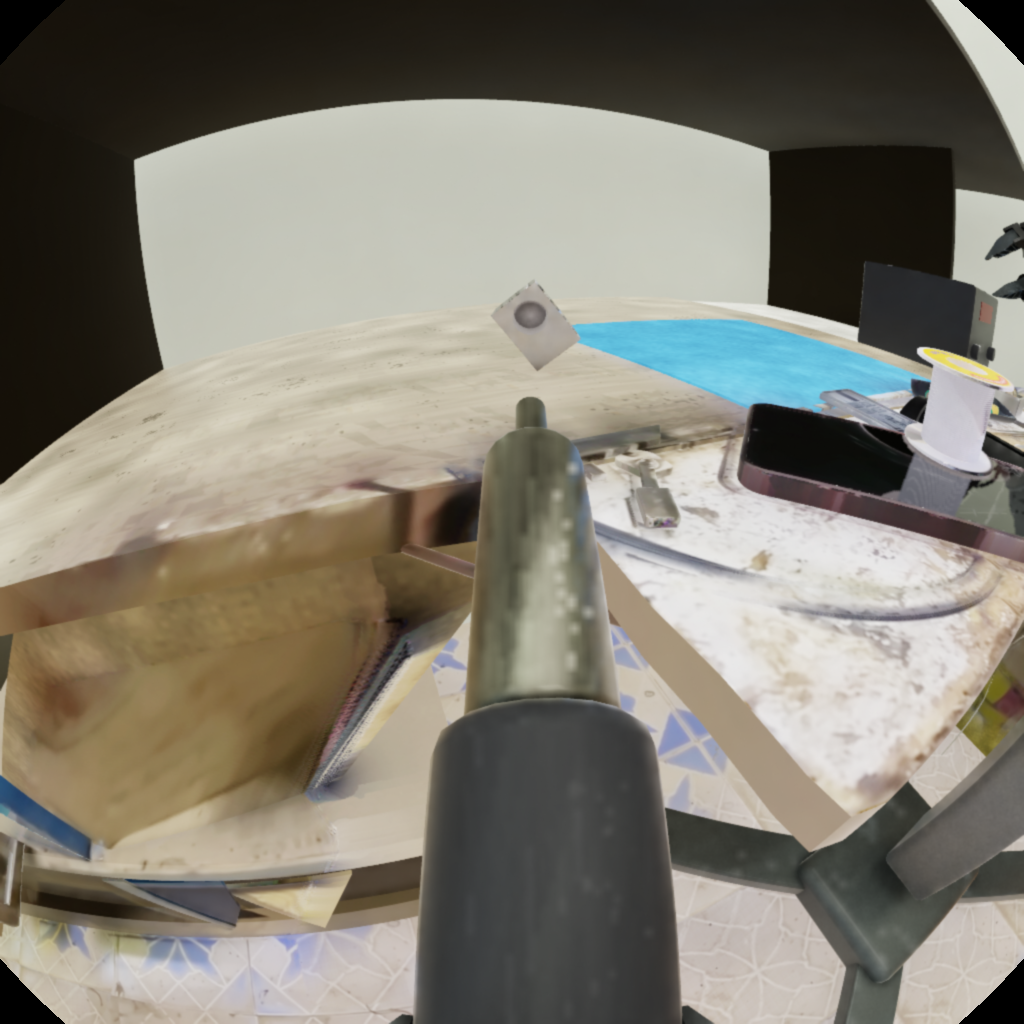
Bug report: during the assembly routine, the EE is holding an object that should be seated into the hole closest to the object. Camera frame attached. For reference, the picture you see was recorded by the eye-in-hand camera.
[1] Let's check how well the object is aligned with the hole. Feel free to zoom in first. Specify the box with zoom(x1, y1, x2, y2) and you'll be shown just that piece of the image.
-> zoom(340, 260, 790, 710)
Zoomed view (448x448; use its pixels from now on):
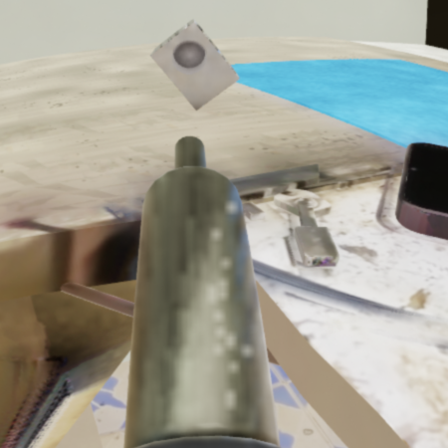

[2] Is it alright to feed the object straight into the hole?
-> Not yet. Swing the object's tail end 12° toward the top of the picture, pivoting on its leading end. Then slide it straight in.
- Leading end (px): (189, 148)
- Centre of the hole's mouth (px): (189, 57)
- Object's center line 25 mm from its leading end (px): (192, 203)
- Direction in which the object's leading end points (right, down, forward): [0.01, -0.67, 0.74]

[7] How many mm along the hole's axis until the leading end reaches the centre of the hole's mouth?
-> Unclear from nearly end-on: roughly 178 to 211 mm. A look from the side would help.
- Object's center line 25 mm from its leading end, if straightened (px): (189, 183)
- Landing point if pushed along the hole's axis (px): (189, 57)
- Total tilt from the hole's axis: 12°
